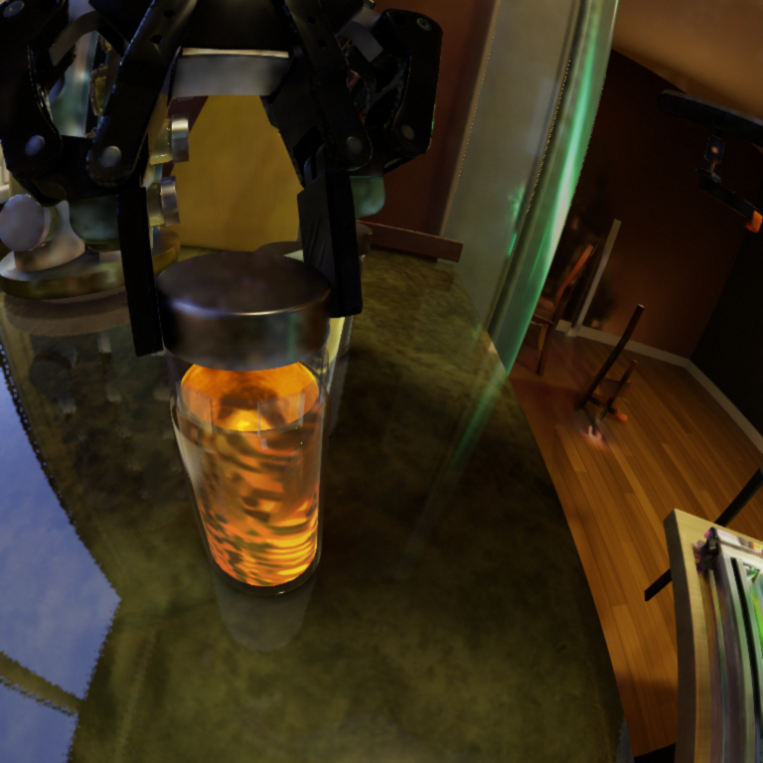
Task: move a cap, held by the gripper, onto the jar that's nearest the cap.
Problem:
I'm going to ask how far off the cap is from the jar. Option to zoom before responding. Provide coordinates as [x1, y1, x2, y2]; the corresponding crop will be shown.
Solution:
[110, 210, 400, 500]
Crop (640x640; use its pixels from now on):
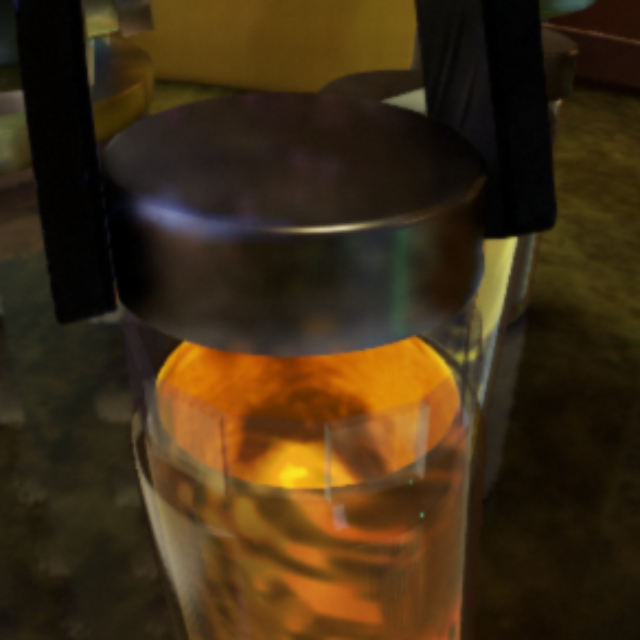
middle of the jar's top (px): (305, 316)
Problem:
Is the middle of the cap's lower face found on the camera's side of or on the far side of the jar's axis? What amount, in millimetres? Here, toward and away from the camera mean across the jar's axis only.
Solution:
11.4 mm to the far side
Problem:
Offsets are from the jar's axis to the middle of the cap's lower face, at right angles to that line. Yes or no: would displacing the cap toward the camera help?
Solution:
Yes
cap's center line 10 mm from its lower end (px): (296, 171)
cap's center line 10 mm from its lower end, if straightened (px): (298, 171)
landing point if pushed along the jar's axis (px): (294, 267)
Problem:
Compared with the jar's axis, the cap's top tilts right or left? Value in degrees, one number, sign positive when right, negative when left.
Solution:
-1
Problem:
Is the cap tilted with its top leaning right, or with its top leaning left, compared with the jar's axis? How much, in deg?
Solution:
1 degree left
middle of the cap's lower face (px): (294, 250)
